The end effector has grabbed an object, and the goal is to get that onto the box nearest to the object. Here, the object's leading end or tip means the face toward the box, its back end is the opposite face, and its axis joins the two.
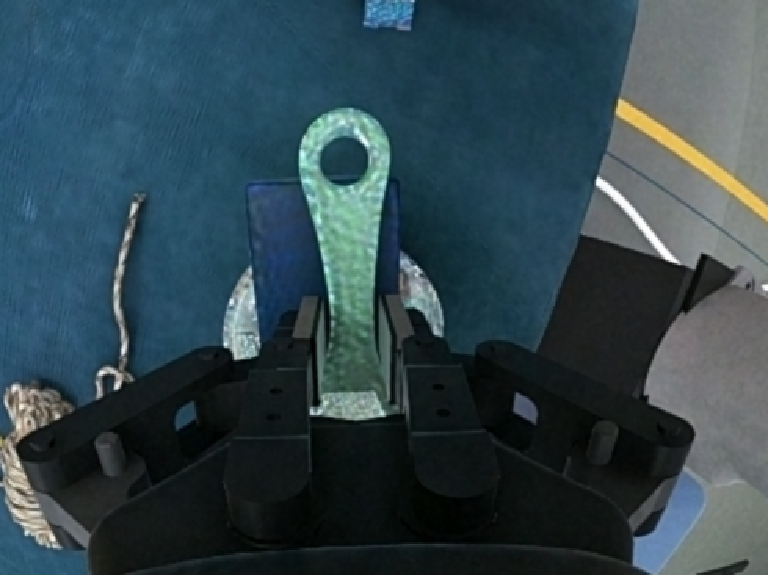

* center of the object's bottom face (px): [351, 344]
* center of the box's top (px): [332, 388]
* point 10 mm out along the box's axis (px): [334, 401]
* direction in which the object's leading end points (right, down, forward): [-0.04, -0.13, 0.99]
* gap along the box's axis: 4.1 mm
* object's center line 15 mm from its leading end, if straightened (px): [355, 362]
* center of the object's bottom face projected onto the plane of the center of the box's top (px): [350, 340]

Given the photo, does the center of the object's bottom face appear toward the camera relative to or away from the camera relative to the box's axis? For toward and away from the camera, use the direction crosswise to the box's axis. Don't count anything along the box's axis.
toward

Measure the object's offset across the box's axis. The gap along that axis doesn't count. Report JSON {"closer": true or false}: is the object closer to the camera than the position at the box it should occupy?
{"closer": true}

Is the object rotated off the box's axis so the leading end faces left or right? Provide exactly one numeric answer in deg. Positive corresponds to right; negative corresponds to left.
1

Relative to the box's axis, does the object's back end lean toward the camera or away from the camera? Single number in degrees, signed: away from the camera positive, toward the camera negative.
-1

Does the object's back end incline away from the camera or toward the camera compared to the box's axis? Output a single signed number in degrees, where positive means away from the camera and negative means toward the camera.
-1
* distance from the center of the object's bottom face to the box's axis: 20.8 mm
